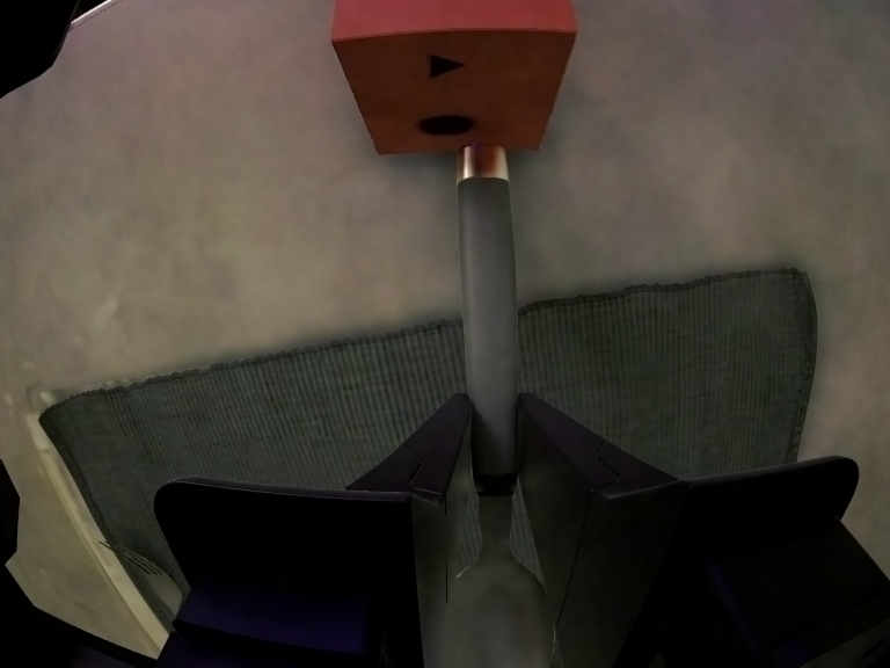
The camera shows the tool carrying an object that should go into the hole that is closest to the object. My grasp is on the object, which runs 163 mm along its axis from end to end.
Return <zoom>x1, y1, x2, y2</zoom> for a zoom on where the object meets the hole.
<zoom>320, 40, 620, 340</zoom>
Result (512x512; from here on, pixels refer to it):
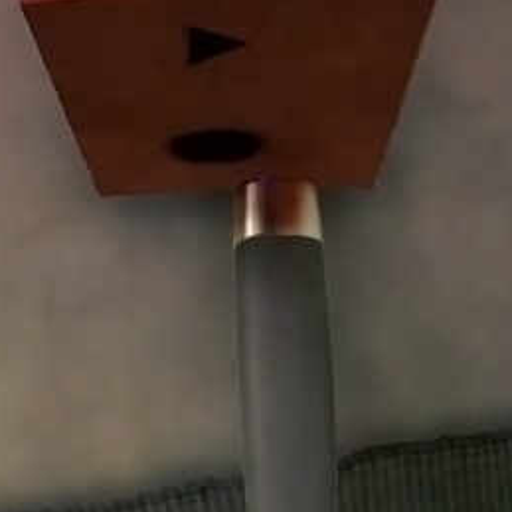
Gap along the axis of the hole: 9.4 mm

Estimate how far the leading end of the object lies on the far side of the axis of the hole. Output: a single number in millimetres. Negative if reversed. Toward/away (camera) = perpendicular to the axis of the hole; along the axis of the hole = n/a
-0.4
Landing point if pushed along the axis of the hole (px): (271, 144)
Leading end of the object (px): (274, 189)
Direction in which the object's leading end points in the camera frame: [-0.02, -0.98, 0.21]

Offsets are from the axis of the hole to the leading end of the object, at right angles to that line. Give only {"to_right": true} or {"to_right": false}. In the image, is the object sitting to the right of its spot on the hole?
{"to_right": true}

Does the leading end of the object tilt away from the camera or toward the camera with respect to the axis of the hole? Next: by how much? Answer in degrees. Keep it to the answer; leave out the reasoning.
Away, 8.1 deg
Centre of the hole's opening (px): (216, 147)
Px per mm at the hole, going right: 5.6
